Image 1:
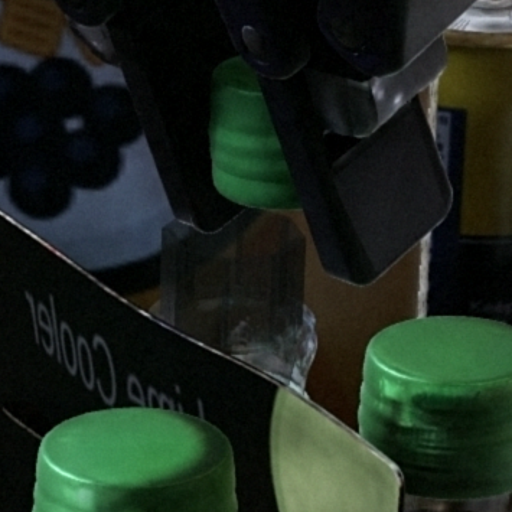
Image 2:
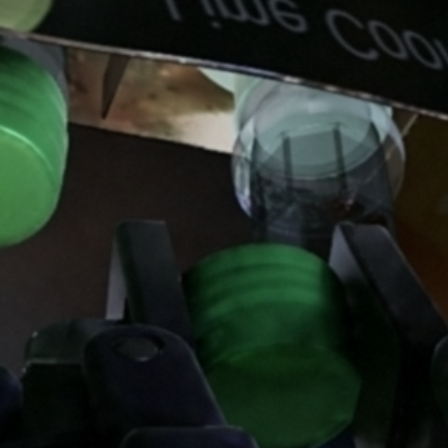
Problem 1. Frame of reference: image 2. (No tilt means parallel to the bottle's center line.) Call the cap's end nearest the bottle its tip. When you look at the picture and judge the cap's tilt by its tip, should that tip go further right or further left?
The tip should go further right.
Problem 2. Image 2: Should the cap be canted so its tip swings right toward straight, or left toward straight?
Right
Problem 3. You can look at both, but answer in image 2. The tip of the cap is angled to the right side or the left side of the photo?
It is angled to the left side.
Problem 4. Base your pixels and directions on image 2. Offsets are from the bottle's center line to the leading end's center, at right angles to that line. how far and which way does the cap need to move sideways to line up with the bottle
10.9 mm right
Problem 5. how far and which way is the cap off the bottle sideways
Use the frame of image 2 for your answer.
10.9 mm left
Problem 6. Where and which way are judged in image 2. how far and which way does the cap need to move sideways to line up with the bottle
10.9 mm right
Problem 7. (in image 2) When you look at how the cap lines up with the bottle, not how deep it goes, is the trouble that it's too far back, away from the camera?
Yes
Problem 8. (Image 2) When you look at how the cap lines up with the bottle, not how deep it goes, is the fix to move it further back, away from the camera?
No
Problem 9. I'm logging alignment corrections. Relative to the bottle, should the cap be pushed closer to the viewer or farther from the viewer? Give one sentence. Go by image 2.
It should be pushed closer to the viewer.
